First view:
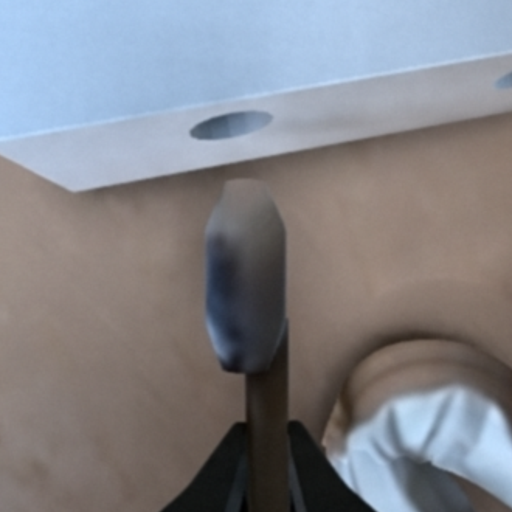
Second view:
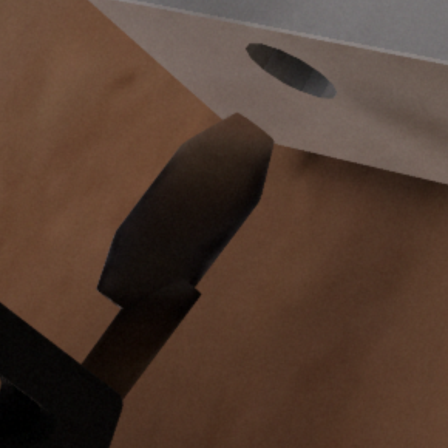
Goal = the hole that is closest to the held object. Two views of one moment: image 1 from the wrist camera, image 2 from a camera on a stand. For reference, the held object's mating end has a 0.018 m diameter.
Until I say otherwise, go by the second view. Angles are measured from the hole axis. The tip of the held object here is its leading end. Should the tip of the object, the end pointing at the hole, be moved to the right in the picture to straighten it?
No

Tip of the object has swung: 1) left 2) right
2

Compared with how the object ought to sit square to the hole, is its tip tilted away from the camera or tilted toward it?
Toward it

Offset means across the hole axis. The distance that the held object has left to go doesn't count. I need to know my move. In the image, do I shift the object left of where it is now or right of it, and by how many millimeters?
Right of it, 0.9 mm

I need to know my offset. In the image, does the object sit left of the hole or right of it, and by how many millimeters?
Left of it, 0.9 mm

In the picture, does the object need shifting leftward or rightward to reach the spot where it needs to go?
It needs shifting rightward.

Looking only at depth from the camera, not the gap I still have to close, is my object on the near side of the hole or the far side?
It's on the near side.

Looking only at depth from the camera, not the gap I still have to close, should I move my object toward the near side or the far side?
Toward the far side.

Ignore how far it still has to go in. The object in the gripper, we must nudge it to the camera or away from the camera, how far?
Away from the camera, 1.3 mm.
